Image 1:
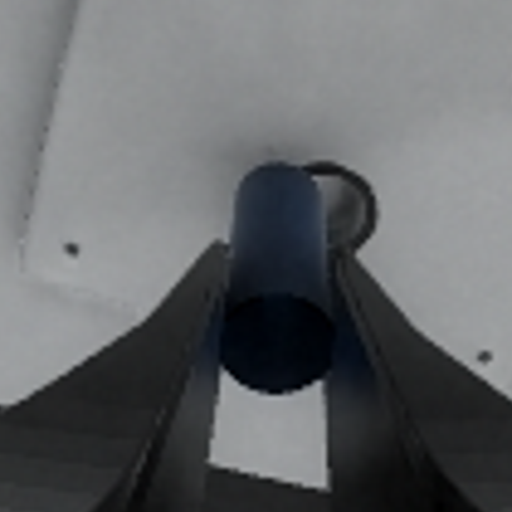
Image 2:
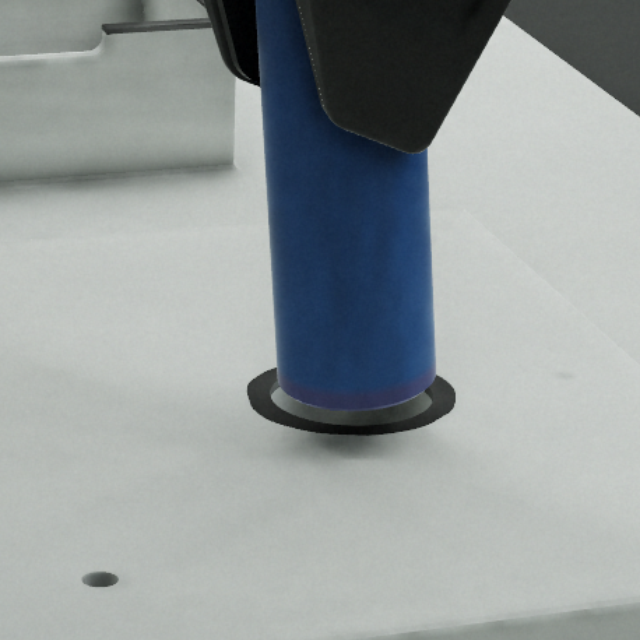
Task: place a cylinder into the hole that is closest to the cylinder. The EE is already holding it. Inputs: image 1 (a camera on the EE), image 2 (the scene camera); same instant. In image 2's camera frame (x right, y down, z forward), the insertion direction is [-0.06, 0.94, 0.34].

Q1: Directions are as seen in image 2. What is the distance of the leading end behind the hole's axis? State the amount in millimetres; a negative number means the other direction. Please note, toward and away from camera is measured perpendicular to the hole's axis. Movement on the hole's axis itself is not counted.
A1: -10.2
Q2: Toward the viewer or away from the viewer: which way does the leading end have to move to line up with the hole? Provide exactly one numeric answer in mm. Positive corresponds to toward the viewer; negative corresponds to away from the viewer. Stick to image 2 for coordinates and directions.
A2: -10.2
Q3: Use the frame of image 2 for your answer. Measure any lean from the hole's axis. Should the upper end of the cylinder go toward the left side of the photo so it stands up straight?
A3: No
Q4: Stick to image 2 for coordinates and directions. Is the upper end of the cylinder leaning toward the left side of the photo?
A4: Yes
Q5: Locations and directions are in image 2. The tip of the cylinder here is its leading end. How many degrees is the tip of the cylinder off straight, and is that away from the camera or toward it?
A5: 3°, away from the camera
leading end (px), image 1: (278, 202)
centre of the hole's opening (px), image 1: (322, 214)
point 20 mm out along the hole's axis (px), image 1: (326, 270)
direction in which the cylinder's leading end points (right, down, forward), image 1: [0.06, -0.24, 0.97]
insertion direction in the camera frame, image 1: [0.06, -0.34, 0.94]
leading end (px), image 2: (357, 379)
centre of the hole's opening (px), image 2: (351, 394)
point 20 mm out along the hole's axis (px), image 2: (357, 214)
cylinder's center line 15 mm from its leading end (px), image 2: (350, 243)
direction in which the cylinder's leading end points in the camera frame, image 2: [0.02, 0.92, 0.40]
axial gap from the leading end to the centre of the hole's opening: 5.8 mm
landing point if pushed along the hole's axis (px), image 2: (355, 432)
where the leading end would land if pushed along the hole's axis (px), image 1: (278, 188)
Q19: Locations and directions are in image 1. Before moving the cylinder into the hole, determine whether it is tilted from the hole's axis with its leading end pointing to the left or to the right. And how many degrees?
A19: 0°
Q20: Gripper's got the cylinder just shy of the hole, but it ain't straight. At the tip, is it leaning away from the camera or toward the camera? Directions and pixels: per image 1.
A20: Away
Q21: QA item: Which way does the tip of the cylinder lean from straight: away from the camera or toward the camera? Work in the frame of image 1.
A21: The tip leans 5° away from the camera.
